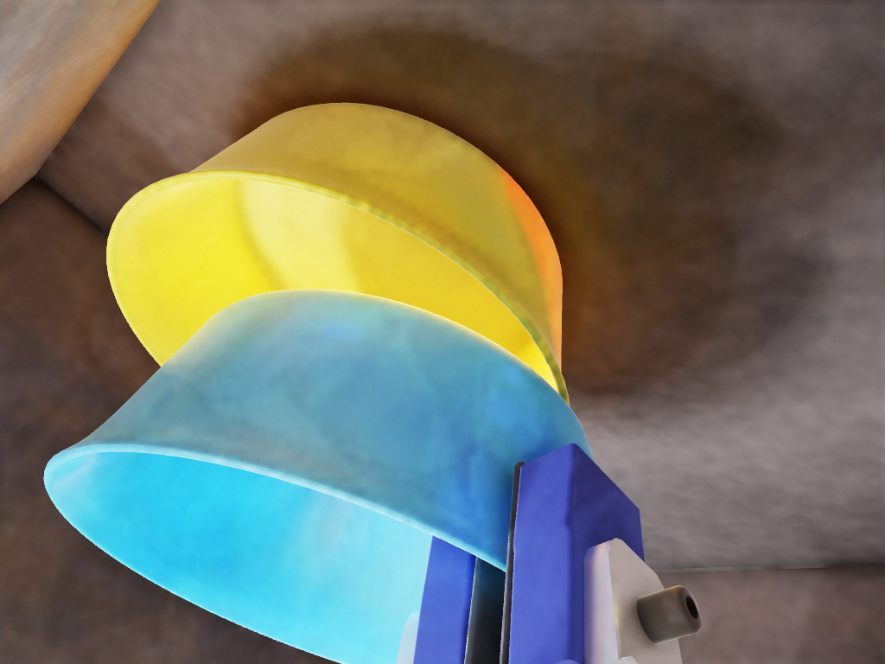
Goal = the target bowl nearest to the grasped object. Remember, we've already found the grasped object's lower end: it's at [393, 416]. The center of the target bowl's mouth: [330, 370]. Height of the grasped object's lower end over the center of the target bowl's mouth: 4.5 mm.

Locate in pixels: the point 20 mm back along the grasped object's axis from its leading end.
[365, 490]
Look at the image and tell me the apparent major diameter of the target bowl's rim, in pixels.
482
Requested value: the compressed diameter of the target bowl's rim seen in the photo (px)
256
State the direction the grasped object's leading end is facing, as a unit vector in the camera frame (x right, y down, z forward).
[0.27, -0.76, 0.59]
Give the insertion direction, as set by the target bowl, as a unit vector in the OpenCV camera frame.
[0.30, -0.73, 0.61]
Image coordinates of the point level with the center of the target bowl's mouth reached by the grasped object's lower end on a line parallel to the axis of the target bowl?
[399, 401]
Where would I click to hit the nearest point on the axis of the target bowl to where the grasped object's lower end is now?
[322, 385]
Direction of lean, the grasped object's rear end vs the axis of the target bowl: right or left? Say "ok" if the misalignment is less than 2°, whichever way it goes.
right
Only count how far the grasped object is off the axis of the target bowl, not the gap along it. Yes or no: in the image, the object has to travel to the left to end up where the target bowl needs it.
Yes
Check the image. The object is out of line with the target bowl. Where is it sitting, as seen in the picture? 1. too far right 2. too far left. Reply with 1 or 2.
1
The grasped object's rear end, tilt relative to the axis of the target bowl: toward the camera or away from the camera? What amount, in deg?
1° away
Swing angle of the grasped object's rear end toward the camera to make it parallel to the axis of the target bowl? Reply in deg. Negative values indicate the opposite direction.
1
